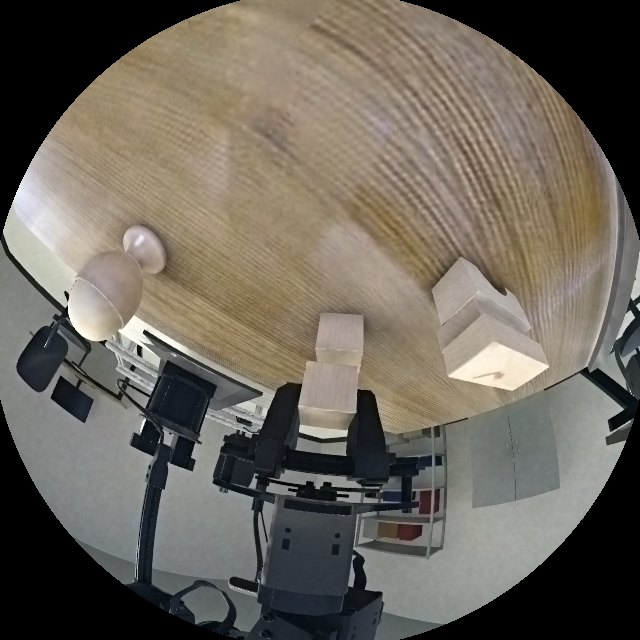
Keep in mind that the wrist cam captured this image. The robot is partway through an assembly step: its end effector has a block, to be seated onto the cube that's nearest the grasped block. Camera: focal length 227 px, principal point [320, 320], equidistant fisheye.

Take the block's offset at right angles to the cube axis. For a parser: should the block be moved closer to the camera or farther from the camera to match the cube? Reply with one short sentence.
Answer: It should be moved farther from the camera.
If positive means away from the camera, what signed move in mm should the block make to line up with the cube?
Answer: +5 mm
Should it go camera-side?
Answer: No.
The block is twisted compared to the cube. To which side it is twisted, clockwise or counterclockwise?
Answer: Clockwise
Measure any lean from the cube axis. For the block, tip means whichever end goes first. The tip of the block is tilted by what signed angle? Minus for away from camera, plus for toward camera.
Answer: -5°
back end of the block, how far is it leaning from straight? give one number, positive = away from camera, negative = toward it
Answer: -5°
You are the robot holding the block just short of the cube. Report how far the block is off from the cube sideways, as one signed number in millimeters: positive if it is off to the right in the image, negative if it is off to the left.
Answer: -5 mm
